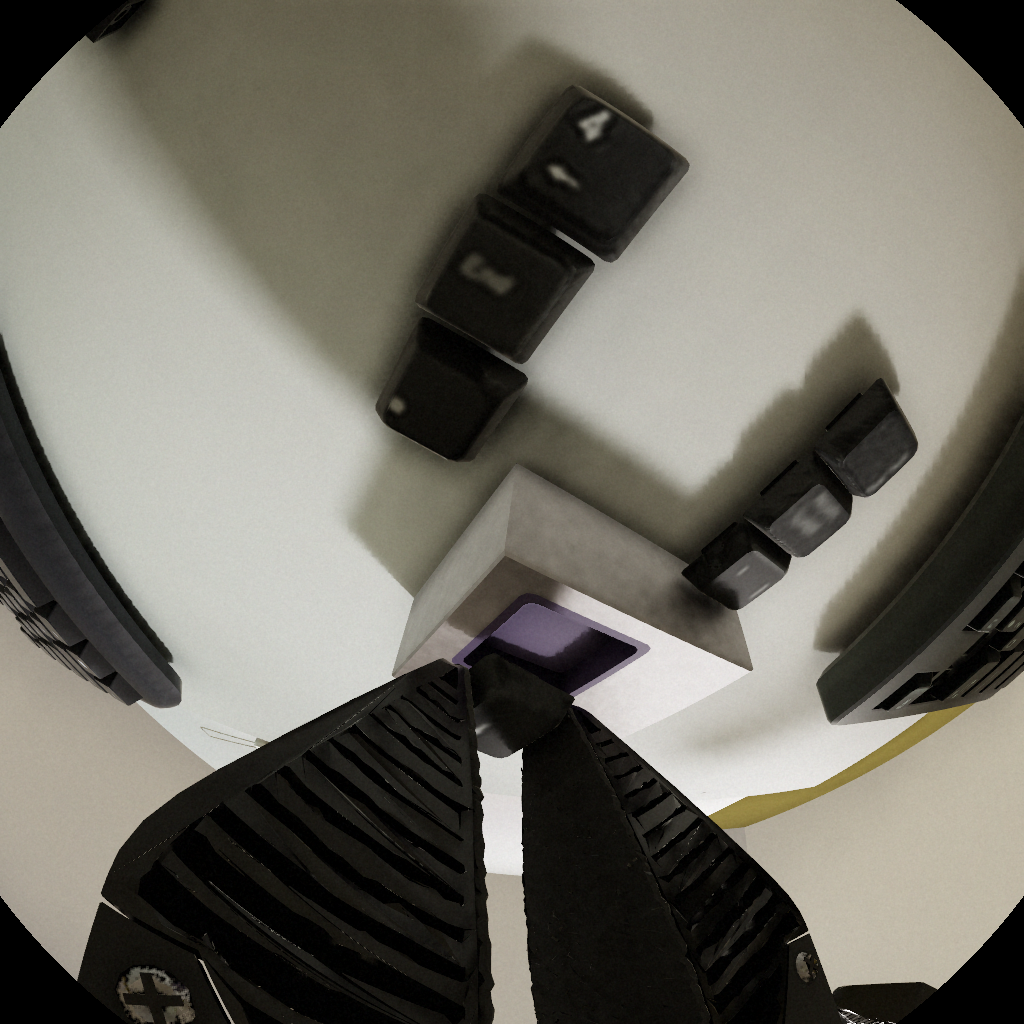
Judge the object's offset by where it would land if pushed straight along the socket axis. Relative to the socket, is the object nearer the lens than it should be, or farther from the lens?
Nearer
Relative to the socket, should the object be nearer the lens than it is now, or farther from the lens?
Farther
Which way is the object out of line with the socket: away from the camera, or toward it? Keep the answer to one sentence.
It is out of line toward the camera.
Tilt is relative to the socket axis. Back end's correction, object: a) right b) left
b
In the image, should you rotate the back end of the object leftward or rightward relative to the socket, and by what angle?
Leftward, 7°
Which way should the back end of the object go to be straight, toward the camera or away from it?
Away from the camera, by 12°.
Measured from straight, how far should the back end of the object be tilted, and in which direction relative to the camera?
12°, away from the camera
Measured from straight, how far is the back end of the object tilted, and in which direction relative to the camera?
12°, toward the camera
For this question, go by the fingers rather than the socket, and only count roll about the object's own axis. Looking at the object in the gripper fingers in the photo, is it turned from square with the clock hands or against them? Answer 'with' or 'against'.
with
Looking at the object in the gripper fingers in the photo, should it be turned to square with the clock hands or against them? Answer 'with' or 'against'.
against
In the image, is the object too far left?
Yes
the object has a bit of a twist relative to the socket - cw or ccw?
cw
